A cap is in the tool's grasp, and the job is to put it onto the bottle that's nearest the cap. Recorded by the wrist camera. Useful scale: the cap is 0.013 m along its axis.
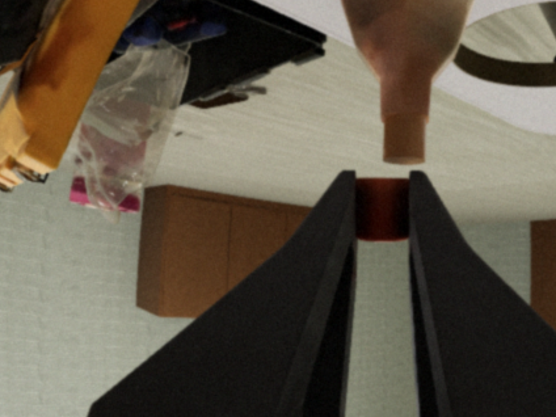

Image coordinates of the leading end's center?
[382, 177]

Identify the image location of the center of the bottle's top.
[404, 160]

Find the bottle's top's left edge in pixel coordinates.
[382, 160]

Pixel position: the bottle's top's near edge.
[404, 156]

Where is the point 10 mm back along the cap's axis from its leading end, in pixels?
[382, 224]

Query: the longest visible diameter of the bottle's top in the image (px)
43

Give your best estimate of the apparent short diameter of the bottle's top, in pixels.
8

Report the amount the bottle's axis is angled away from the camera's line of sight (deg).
79.0

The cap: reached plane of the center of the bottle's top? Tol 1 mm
No

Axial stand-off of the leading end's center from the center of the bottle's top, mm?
3.8 mm

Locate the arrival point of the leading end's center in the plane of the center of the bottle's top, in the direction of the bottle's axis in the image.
[383, 160]

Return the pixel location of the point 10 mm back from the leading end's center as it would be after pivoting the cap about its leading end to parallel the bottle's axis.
[381, 224]

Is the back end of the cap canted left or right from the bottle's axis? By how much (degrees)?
1.3° right

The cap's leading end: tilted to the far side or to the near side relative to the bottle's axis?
Near side

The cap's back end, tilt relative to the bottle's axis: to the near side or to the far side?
Far side

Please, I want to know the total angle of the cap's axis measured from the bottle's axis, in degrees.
8.4
